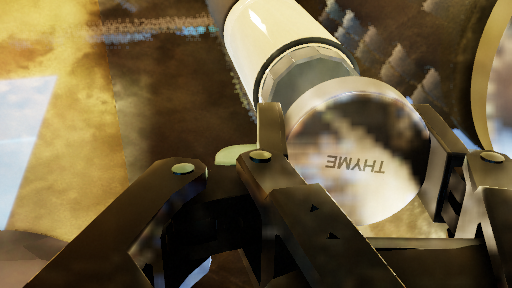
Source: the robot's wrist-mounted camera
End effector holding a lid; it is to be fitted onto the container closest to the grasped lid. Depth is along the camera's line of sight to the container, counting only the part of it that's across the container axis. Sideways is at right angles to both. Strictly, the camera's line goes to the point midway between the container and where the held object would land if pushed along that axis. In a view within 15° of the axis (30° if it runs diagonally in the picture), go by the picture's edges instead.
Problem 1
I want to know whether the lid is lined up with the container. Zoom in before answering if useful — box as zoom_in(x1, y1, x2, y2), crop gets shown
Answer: zoom_in(220, 10, 470, 260)
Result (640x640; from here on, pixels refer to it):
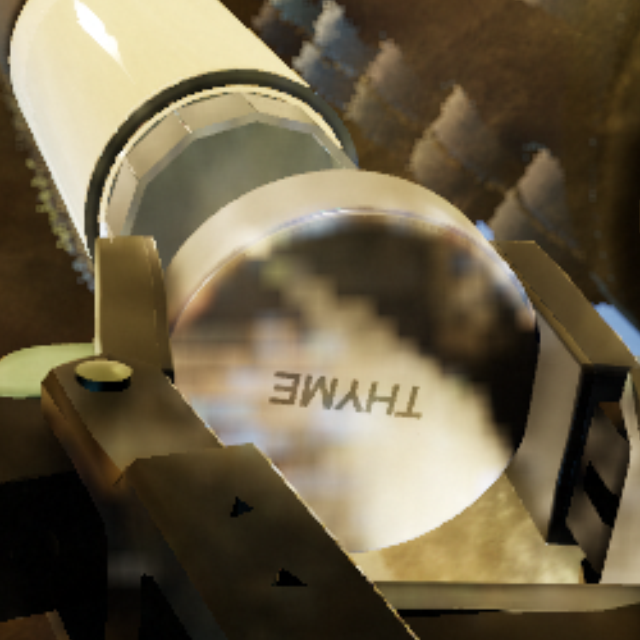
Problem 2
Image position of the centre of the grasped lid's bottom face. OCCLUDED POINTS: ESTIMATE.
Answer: [326, 344]
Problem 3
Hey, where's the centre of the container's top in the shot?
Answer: [244, 236]
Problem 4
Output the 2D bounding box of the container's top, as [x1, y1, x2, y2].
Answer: [117, 112, 367, 349]
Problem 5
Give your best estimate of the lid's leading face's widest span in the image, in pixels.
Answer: 371
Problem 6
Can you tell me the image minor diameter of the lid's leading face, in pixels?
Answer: 324
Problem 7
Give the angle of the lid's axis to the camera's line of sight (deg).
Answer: 28
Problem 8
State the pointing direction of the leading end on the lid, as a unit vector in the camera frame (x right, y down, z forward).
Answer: [-0.03, -0.43, 0.90]
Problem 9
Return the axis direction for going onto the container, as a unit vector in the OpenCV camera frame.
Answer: [-0.20, -0.48, 0.85]
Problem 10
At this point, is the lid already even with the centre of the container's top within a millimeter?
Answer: No
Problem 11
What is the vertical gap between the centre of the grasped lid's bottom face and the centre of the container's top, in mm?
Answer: 38.4
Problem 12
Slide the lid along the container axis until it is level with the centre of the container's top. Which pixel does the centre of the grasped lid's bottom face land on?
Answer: [232, 215]
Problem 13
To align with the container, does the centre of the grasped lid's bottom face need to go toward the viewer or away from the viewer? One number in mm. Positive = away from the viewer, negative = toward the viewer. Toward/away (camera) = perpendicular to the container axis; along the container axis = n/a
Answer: 4.0
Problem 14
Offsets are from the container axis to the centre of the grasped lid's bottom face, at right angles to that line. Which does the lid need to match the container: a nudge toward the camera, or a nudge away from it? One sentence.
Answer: It needs a nudge away from the camera.
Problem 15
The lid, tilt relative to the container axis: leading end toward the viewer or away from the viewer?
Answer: Away
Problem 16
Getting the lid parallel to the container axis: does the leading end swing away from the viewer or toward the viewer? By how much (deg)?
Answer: 9° toward
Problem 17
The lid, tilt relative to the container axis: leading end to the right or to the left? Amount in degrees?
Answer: 5° right
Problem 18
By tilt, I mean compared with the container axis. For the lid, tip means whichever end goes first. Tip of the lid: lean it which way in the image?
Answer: Left
